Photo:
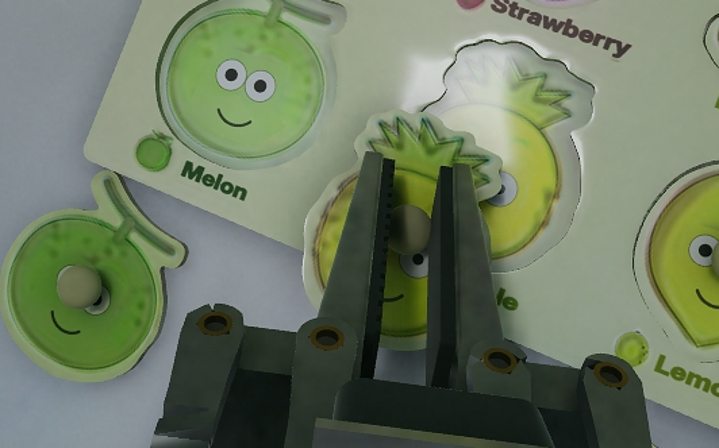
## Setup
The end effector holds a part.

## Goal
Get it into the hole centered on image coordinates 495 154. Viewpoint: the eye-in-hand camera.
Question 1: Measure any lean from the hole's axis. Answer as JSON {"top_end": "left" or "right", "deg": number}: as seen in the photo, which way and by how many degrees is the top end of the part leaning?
{"top_end": "right", "deg": 11}
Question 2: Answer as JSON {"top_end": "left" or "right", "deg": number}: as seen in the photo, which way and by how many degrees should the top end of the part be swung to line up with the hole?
{"top_end": "left", "deg": 11}
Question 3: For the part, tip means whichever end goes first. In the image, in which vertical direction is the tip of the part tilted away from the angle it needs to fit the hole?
Down
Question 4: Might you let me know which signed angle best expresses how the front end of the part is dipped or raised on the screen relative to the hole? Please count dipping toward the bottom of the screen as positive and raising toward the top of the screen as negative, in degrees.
+5°
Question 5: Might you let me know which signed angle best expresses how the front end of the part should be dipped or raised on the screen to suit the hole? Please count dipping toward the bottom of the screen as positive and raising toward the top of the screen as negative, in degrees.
-5°
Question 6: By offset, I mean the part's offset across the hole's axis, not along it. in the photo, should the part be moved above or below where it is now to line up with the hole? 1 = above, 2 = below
1
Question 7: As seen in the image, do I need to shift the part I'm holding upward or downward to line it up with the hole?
upward
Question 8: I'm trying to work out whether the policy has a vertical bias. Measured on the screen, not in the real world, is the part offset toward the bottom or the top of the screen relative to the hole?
Bottom
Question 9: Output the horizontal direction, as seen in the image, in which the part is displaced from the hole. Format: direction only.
left
